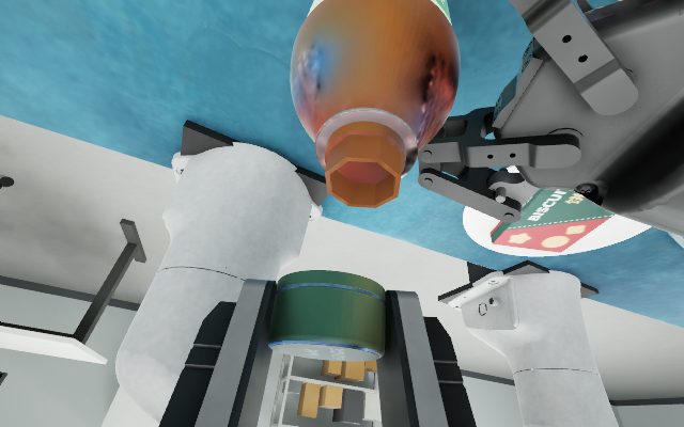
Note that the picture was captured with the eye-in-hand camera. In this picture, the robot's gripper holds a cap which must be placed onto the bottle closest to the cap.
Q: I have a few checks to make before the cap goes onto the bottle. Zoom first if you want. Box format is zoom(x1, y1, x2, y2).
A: zoom(180, 10, 530, 360)
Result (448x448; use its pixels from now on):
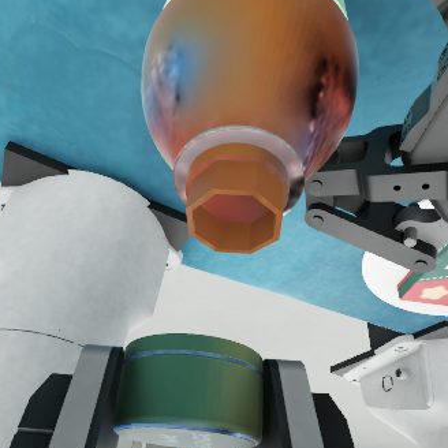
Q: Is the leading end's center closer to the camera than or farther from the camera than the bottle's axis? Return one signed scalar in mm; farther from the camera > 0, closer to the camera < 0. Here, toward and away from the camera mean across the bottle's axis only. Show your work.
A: Leading end at [194, 358], bottle at [233, 224]
Gap along the axis ≈ 29.3 mm
Pushed straight on, it lands at [208, 247]
Its miss has a component of 25.7 px farther from the camera
Scale that way ≈ 2.64 px/mm
Offset = 25.7 / 2.64 = 9.7 mm
Answer: 9.7
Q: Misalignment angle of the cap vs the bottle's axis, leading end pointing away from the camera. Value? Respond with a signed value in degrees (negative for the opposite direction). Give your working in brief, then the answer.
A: If it were straight, the cap would be seen about 68° from end-on
It's seen about 72° from end-on
Its tail end leans 72 - 68 = 4° farther from the camera, so its leading end points closer to the camera
Answer: -4
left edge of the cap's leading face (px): [125, 352]
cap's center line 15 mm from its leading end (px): [186, 436]
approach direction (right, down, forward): [0.10, -0.80, 0.58]
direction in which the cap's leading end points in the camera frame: [0.08, -0.85, 0.52]
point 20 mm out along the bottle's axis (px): [226, 299]
